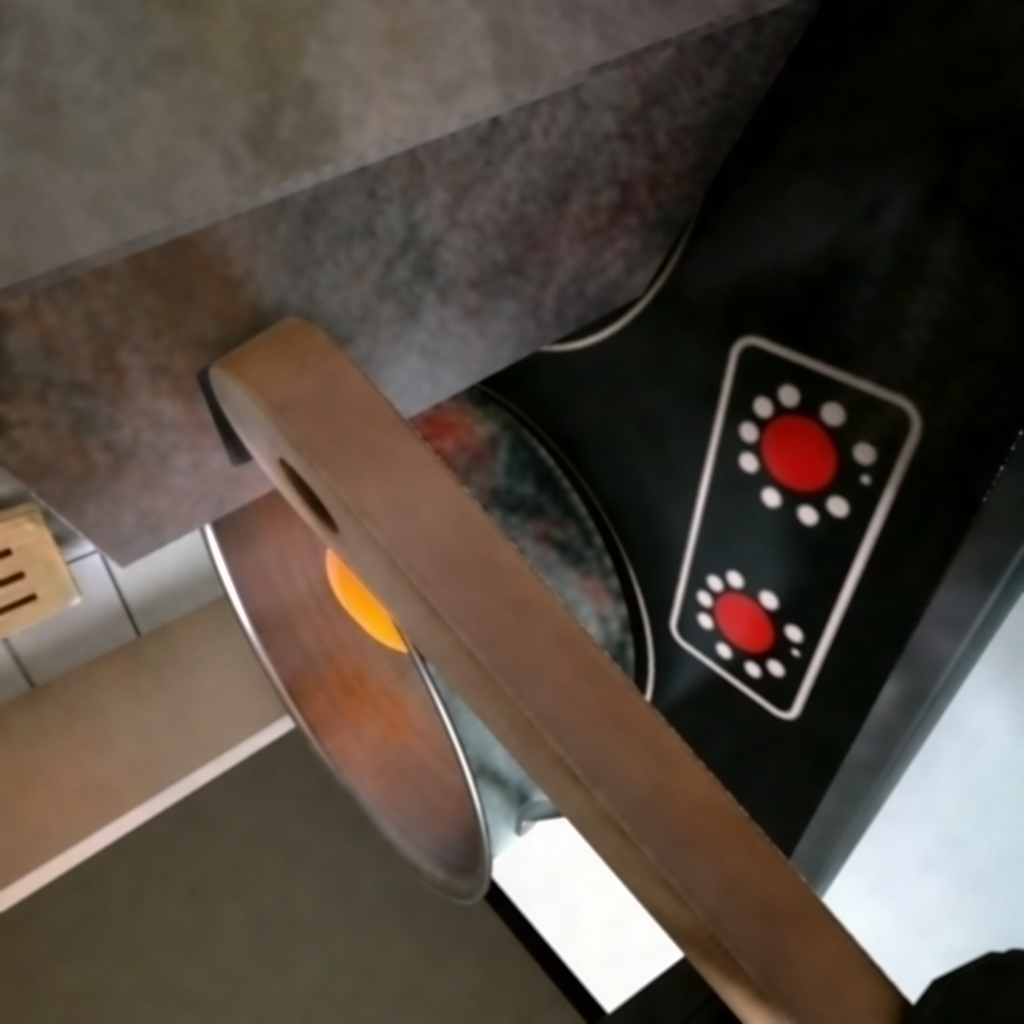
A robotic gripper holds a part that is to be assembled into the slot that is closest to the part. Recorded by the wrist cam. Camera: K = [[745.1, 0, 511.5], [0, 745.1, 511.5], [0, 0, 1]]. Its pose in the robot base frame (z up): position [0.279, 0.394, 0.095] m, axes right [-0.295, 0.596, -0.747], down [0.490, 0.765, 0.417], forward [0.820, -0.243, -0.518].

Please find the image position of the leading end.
(247, 357)
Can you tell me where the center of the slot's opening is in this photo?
(266, 403)
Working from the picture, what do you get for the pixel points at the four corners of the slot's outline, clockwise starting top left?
(193, 371), (308, 319), (319, 426), (233, 469)
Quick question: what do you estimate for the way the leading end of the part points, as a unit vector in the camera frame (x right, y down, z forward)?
[-0.66, -0.75, 0.08]
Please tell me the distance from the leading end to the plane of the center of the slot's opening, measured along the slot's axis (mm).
1.9 mm
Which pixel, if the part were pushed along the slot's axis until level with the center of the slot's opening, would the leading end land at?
(235, 339)
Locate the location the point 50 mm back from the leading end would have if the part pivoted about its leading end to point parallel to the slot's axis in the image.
(590, 887)
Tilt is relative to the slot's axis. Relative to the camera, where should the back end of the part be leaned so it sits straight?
Toward the camera
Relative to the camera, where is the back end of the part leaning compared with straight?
Away from the camera
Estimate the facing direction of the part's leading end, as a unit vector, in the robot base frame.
[-0.11, -0.98, 0.14]
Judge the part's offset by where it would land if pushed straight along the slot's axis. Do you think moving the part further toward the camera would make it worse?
Yes
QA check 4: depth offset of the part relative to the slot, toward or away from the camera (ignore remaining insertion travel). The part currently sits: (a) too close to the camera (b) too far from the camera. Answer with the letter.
a
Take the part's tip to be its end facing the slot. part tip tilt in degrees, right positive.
-8
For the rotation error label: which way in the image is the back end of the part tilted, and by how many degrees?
Right, 8°
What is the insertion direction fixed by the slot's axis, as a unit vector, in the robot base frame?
[-0.11, -0.99, 0.00]
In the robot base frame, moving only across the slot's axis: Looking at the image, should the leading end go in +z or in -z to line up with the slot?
-z
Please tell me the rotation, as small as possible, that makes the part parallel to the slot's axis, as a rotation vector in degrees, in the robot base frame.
[8, -1, 0]
